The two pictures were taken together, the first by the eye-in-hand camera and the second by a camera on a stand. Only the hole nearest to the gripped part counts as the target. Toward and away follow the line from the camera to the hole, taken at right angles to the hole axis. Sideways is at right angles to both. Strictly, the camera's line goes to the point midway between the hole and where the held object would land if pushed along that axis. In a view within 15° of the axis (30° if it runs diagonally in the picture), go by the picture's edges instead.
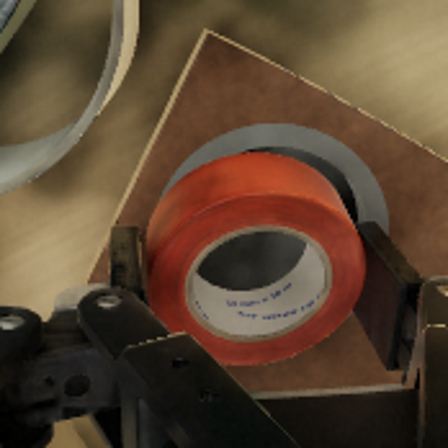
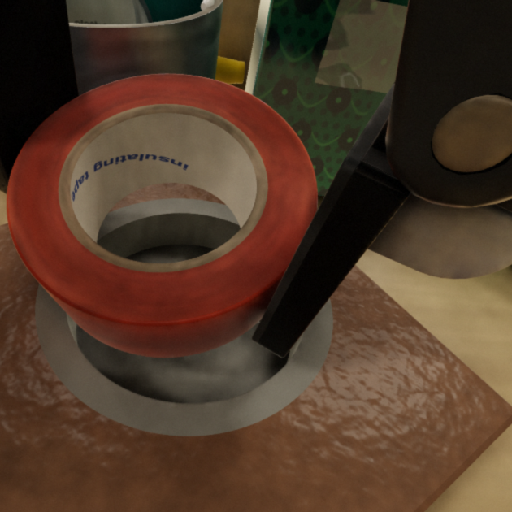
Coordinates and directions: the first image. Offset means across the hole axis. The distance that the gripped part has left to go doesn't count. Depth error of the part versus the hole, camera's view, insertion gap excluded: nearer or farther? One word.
nearer

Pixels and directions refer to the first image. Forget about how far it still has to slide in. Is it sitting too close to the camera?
Yes

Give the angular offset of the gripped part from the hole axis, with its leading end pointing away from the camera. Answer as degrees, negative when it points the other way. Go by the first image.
-14

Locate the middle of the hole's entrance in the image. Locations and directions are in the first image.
(272, 243)

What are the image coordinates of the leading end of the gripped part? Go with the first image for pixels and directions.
(247, 242)

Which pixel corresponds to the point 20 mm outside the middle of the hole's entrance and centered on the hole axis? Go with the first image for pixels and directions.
(283, 273)

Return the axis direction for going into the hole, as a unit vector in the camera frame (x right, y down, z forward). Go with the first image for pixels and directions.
[0.04, -0.41, 0.91]

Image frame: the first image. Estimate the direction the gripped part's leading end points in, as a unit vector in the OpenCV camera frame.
[-0.02, -0.61, 0.79]

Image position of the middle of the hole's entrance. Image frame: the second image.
(189, 291)

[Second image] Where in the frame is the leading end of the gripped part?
(170, 242)

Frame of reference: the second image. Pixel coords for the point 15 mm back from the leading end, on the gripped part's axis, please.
(164, 196)

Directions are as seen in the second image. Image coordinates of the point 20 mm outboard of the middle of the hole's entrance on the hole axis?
(196, 223)

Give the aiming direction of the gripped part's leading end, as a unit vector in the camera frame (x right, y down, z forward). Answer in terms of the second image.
[-0.02, 0.34, 0.94]

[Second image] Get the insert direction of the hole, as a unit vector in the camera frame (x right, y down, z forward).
[-0.09, 0.55, 0.83]

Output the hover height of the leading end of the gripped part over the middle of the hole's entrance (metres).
0.008 m

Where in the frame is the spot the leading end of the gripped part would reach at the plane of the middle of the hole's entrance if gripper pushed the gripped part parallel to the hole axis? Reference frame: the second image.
(169, 267)

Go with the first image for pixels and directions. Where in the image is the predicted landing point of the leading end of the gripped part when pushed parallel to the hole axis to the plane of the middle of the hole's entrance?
(244, 231)
